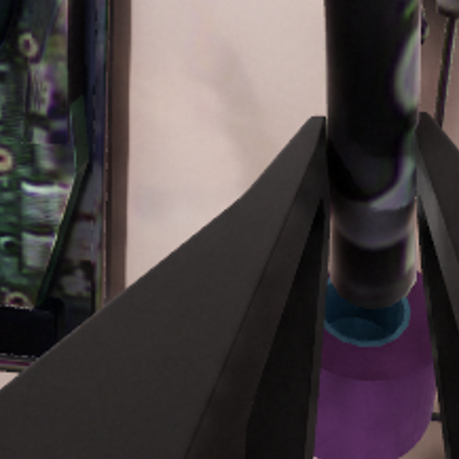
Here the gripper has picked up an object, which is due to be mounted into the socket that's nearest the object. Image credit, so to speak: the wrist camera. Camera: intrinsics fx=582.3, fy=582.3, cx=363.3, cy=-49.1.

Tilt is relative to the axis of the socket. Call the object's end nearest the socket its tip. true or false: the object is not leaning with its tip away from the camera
false
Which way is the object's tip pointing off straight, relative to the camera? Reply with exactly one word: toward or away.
away
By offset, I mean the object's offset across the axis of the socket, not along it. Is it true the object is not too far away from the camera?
Yes
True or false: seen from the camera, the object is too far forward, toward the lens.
True
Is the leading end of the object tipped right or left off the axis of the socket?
Right
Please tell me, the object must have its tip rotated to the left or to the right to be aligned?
To the left.
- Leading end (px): (373, 269)
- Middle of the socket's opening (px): (362, 305)
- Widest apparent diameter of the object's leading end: 88 px
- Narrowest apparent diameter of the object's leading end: 81 px
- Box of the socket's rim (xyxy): [320, 274, 404, 341]
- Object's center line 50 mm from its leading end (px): (372, 80)
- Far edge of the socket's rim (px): (366, 274)
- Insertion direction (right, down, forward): [-0.11, 0.98, 0.19]
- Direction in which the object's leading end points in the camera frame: [0.01, 0.89, 0.45]
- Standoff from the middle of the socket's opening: 16.9 mm
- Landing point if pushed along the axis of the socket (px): (364, 337)
